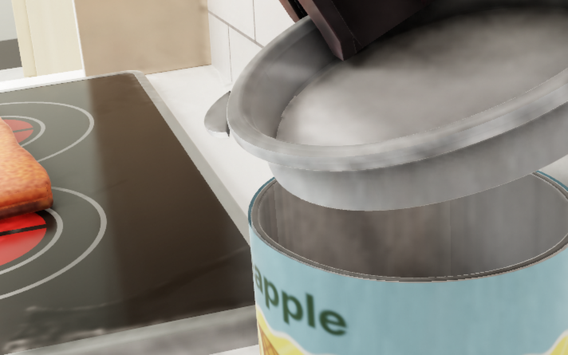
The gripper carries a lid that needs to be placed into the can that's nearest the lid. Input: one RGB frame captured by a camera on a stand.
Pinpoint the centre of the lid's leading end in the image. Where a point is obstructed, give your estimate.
(437,100)

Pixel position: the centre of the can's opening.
(406,204)

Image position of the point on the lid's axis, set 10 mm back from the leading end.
(419,48)

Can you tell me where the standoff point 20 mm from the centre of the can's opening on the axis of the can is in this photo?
(404,110)

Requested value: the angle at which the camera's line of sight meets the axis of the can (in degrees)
65 degrees

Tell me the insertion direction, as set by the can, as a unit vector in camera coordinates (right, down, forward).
[0.11, 0.95, 0.28]

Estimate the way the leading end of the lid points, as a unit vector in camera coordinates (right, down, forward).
[0.42, 0.84, 0.35]

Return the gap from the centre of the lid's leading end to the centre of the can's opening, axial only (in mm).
29 mm

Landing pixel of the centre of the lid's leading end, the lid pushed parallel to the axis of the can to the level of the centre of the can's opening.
(440,260)

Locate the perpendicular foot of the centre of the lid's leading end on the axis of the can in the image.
(402,64)

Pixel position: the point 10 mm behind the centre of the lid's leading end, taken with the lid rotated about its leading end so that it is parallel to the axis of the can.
(437,41)

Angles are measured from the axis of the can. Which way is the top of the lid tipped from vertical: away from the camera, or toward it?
toward

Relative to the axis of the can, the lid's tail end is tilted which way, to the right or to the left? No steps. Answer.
left

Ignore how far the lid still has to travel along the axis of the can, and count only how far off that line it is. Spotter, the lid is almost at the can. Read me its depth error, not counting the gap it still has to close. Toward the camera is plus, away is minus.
+23 mm

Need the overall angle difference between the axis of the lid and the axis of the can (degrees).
19 degrees

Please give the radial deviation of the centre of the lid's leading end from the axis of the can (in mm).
24 mm
